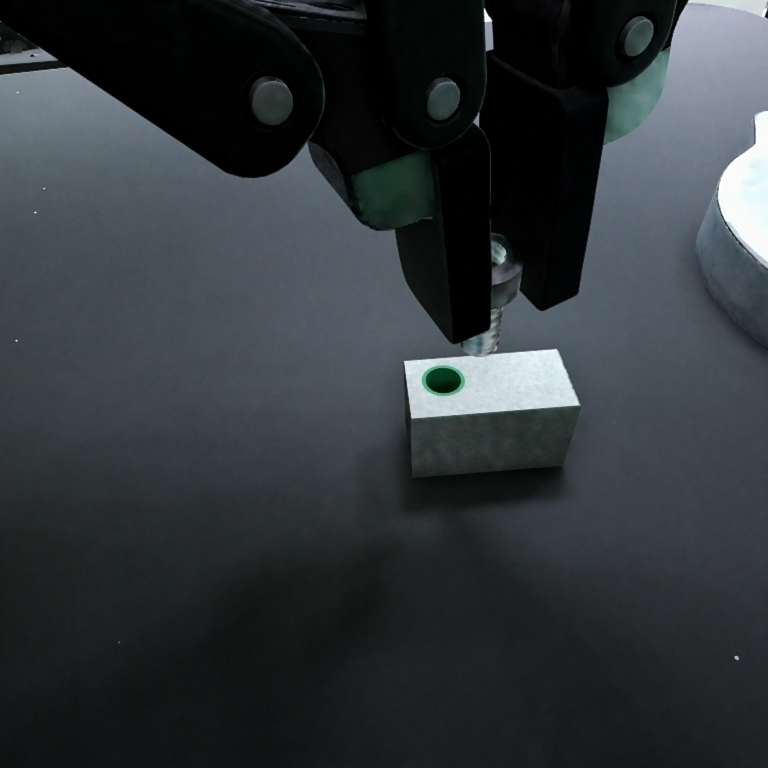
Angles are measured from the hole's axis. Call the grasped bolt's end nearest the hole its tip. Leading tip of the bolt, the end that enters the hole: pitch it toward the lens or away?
Toward the lens
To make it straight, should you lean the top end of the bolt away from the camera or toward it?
away
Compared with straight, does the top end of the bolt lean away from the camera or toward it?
toward
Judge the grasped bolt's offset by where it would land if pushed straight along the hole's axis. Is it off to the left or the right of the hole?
right
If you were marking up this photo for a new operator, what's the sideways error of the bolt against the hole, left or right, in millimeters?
Right, 7 mm
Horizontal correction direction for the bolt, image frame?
left
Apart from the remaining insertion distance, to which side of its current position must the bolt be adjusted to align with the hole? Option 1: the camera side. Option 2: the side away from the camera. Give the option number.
2
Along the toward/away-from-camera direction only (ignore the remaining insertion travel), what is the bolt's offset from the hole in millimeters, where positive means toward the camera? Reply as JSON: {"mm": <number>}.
{"mm": 6}
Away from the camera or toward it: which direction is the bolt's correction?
Away from the camera.
